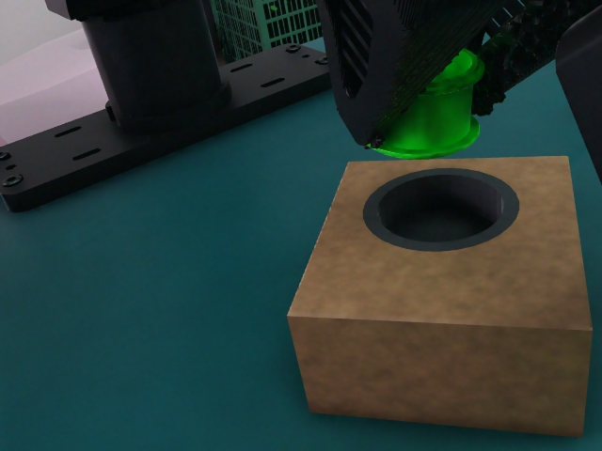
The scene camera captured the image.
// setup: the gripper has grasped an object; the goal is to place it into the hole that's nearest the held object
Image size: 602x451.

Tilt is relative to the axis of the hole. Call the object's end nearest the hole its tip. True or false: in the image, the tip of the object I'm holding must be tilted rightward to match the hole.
True

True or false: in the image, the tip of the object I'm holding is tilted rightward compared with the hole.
False

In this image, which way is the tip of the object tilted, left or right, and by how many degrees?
Left, 6 degrees

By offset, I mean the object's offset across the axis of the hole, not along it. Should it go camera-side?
Yes.

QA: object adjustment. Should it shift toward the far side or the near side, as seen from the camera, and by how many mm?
Near side, 8 mm

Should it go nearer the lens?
Yes

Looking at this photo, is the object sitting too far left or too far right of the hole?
It's sitting too far left.
